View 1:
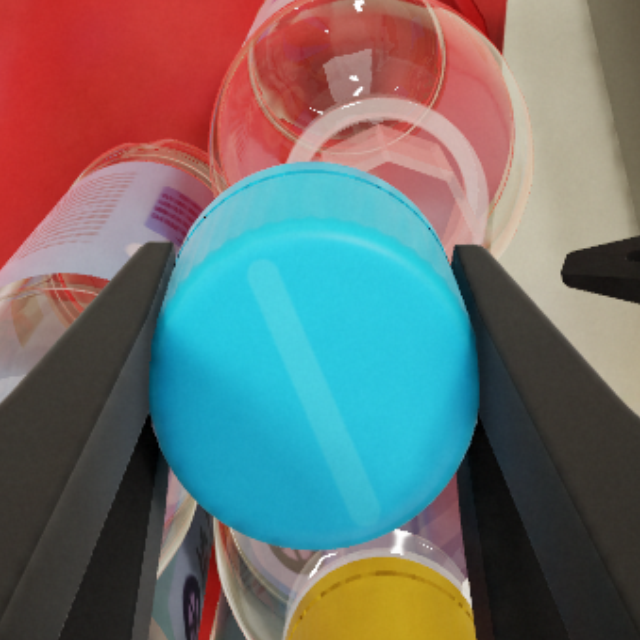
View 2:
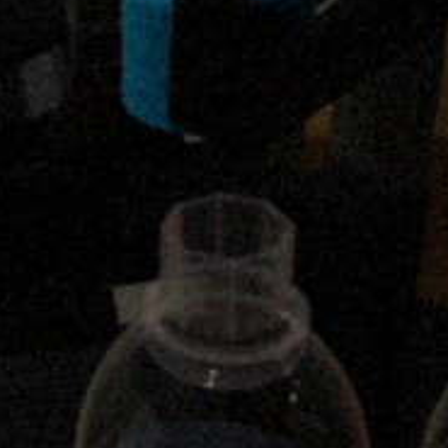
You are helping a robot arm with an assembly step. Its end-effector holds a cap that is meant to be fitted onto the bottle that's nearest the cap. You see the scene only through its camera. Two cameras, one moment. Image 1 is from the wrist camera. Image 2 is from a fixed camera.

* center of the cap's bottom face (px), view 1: (312, 303)
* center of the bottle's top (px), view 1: (392, 240)
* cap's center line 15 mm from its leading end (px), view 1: (313, 365)
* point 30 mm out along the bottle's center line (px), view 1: (415, 329)
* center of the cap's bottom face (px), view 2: (214, 95)
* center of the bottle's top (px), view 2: (226, 226)
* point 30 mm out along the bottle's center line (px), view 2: (232, 76)
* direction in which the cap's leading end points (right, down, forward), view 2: [0.09, 0.88, 0.47]
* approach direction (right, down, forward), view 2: [0.10, 0.87, 0.48]
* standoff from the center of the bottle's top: 32 mm
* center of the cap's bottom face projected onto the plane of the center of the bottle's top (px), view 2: (210, 259)
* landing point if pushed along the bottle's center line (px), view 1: (311, 215)

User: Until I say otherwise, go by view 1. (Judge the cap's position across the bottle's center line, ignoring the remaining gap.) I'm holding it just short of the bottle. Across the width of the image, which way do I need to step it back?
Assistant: To the right.

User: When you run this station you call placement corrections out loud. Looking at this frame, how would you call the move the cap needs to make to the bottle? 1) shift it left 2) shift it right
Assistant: 2

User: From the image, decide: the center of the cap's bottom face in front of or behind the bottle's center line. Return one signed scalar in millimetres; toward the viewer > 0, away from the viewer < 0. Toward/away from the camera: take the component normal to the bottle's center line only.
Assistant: 5

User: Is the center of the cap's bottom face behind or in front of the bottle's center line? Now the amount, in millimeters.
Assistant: 5 mm in front
